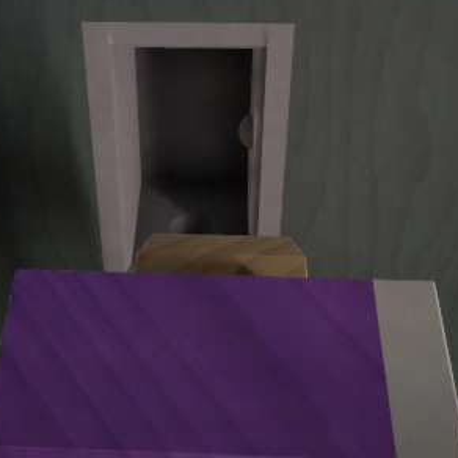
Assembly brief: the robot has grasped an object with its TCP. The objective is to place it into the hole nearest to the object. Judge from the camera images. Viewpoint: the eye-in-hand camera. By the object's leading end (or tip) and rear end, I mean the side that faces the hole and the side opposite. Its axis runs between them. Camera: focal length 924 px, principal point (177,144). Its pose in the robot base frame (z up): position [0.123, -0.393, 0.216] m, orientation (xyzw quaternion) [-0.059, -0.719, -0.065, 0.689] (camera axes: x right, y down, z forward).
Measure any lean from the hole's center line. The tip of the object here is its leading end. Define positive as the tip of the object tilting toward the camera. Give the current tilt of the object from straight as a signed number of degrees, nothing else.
6
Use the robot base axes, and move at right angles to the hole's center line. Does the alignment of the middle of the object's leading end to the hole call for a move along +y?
No
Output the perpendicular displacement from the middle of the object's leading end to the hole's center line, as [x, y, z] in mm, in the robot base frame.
[1.1, -2.3, -4.7]
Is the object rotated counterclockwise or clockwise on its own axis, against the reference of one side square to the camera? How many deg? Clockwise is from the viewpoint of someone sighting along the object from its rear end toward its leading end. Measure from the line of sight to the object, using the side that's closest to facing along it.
Clockwise, 1°
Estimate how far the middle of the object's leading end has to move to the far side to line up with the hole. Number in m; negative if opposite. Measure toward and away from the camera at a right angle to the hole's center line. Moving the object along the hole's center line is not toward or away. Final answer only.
-0.002
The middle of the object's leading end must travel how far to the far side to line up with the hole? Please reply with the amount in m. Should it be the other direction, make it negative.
-0.002
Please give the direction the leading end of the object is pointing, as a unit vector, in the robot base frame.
[-0.83, -0.55, 0.01]
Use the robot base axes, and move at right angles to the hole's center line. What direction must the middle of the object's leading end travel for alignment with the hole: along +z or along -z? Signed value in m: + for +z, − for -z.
-0.005
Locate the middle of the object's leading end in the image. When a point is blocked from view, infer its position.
(218,331)
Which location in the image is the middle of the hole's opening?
(189,169)
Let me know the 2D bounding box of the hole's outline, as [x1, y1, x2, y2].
[112, 47, 264, 272]
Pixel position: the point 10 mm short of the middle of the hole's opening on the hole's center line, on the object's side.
(186,215)
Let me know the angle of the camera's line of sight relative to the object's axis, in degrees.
55°
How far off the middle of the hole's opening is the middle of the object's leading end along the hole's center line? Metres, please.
0.029 m
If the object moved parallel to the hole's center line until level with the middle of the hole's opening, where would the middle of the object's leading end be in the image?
(220,183)
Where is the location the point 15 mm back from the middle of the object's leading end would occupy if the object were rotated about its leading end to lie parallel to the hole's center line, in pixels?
(216,434)
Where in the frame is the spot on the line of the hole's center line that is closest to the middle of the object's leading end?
(180,316)
